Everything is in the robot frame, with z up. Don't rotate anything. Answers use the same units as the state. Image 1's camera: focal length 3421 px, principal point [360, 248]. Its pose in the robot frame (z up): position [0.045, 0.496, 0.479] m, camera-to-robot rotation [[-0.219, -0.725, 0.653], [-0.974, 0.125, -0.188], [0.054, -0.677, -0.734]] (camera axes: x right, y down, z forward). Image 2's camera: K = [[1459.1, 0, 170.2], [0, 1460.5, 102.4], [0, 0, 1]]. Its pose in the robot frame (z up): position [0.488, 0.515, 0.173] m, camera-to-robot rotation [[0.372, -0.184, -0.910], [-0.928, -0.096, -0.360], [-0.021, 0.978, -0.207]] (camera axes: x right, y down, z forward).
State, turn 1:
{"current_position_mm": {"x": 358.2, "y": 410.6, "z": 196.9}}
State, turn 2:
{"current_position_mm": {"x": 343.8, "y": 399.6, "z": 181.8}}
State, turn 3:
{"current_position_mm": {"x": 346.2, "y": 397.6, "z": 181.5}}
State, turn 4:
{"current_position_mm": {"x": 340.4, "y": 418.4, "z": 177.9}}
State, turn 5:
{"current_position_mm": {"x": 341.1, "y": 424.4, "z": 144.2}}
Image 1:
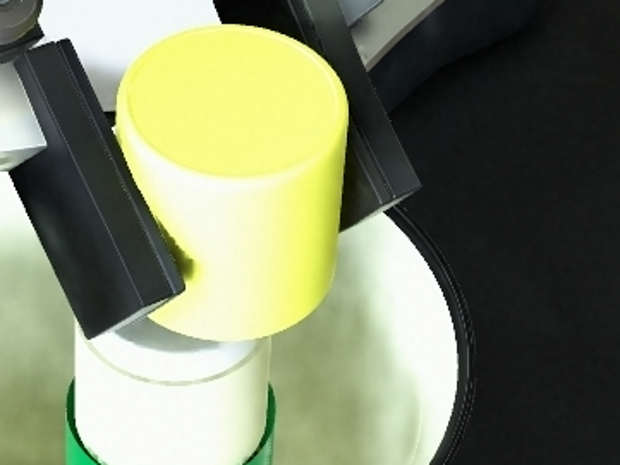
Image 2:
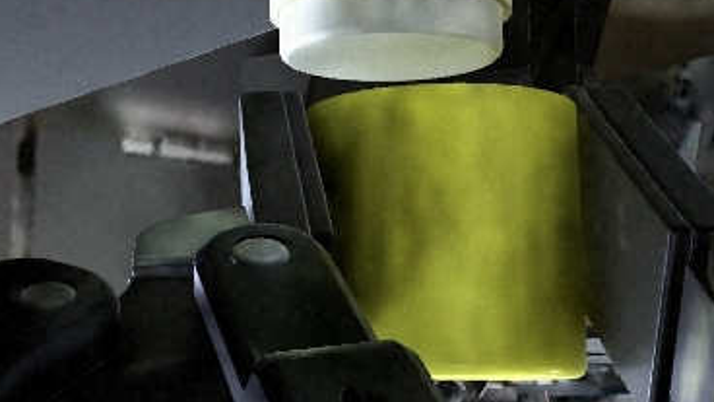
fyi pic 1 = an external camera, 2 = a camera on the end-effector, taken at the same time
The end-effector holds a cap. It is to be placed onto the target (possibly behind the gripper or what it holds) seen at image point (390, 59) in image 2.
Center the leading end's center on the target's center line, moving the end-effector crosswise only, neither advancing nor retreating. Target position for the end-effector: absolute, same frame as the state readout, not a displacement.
{"x": 341.7, "y": 430.9, "z": 144.2}
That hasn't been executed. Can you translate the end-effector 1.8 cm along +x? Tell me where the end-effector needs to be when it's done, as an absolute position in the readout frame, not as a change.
{"x": 359.1, "y": 424.4, "z": 144.2}
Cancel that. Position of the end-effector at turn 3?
{"x": 346.2, "y": 397.6, "z": 181.5}
